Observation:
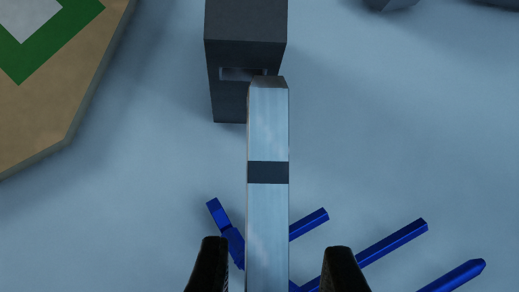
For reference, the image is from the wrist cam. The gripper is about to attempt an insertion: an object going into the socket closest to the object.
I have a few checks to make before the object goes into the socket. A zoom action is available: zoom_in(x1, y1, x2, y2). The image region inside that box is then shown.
zoom_in(150, 30, 390, 270)
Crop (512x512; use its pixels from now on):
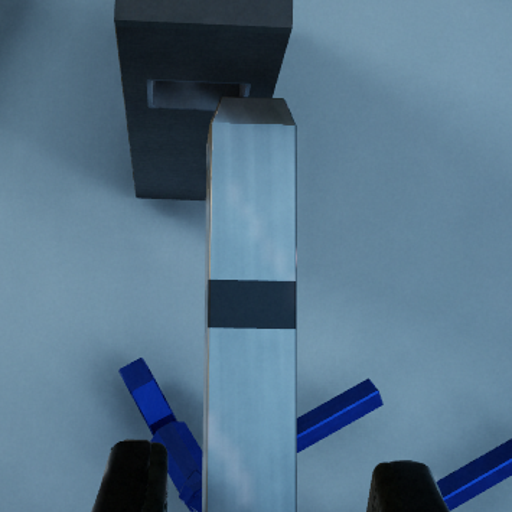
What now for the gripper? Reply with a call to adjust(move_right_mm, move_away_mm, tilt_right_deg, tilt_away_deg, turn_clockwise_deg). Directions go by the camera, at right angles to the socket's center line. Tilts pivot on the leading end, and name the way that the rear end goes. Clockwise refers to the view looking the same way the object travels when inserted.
adjust(-7.2, 8.7, -1, 1, -1)
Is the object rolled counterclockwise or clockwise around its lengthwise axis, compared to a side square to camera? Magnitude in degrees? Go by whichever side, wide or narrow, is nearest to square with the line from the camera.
clockwise, 4°
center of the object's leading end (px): [250, 106]
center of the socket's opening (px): [197, 96]
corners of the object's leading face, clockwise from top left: [217, 94], [289, 96], [282, 116], [213, 115]
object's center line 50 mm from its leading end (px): [247, 494]
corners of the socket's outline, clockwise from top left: [150, 80], [246, 84], [241, 110], [152, 107]
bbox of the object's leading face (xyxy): [213, 94, 289, 116]
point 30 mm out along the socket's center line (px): [190, 311]
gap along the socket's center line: 3.7 mm
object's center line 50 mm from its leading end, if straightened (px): [240, 493]
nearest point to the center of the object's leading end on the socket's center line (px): [196, 122]
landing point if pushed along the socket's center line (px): [251, 78]
